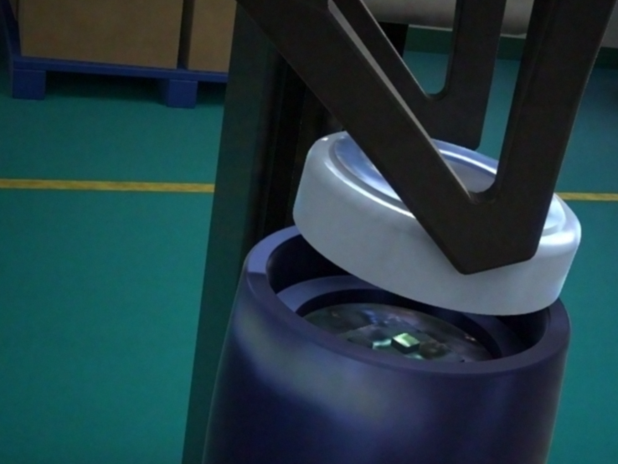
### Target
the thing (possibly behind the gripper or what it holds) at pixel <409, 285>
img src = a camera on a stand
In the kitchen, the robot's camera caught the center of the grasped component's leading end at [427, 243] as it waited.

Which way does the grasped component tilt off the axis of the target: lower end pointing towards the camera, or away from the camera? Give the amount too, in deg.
1° towards
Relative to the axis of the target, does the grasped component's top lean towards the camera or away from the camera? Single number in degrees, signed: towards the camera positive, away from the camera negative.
-1
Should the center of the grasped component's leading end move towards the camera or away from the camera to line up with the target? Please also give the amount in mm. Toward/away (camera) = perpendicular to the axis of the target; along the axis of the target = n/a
3.0 mm towards
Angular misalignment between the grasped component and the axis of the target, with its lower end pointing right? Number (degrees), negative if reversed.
-5
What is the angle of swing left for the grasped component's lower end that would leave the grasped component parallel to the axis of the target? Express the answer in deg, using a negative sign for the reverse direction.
-5
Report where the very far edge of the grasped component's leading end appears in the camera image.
[436, 198]
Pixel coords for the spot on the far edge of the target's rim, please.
[420, 233]
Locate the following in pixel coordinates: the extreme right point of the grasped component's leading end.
[560, 283]
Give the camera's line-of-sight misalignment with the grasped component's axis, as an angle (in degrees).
68
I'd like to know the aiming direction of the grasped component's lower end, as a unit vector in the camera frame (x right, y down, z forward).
[-0.26, 0.88, 0.38]
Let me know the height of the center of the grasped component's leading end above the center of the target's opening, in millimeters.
9.5
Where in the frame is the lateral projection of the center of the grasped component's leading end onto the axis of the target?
[417, 246]
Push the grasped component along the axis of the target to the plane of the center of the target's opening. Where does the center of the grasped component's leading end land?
[419, 281]
